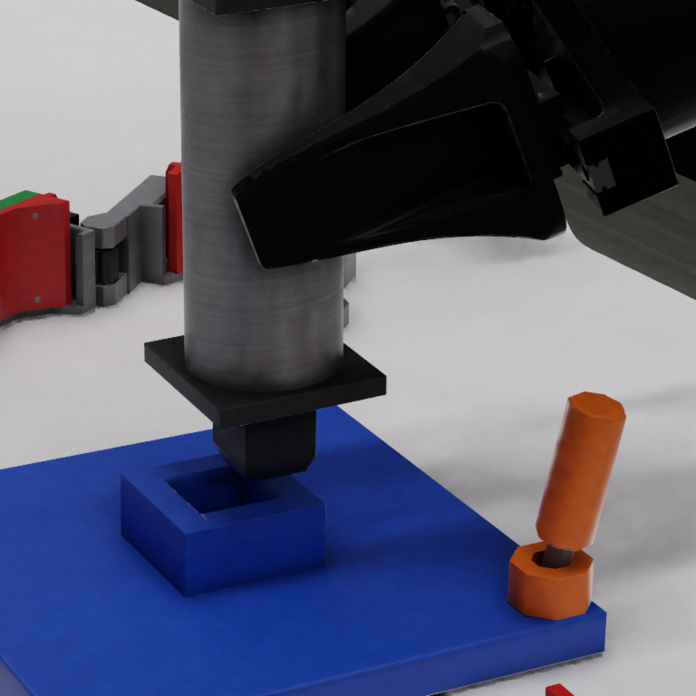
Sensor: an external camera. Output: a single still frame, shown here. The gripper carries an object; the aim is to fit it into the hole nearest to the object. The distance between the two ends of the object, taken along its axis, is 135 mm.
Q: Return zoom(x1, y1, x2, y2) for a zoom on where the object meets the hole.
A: zoom(60, 190, 440, 570)
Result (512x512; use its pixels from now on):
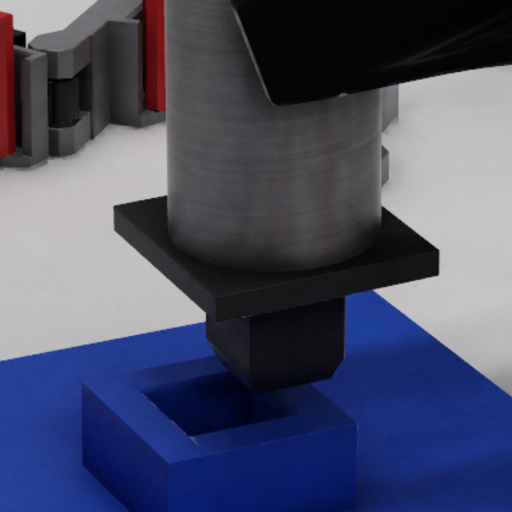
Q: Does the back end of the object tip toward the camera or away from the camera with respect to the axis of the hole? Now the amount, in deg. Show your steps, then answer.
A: Bottom at (275, 370)
50 mm back along its center line: (274, 128)
If it were straight, that would be at (277, 125)
The difference has a component of 2.7 px toward the camera
At about 1.92 px/mm, that's 2.7 / 1.92 = 1.4 mm
Its back end leans asin(1.4 / 50) = 2° that way, so its bottom points away from the camera
=> toward, 2 degrees
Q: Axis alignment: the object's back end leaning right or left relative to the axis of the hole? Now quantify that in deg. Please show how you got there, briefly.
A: Bottom at (275, 370)
50 mm back along its center line: (274, 128)
If it were straight, that would be at (277, 125)
The difference has a component of 3.7 px left
At about 5.38 px/mm, that's 3.7 / 5.38 = 0.7 mm
Its back end leans asin(0.7 / 50) = 1° that way, so its bottom points right
=> left, 1 degree
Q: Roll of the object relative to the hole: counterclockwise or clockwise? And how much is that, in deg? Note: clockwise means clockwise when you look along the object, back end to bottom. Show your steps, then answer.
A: Across its bottom, its midline runs from (234, 379) to (315, 361)
Matched to the hole, that would run from (234, 380) to (315, 361)
So it's rolled about 1° clockwise
=> clockwise, 1 degree
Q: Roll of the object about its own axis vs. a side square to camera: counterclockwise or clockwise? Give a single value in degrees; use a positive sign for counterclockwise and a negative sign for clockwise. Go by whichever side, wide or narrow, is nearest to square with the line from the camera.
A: +26
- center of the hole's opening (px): (218, 401)
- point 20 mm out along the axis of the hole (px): (218, 305)
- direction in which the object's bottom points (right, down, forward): [-0.01, 0.92, 0.40]
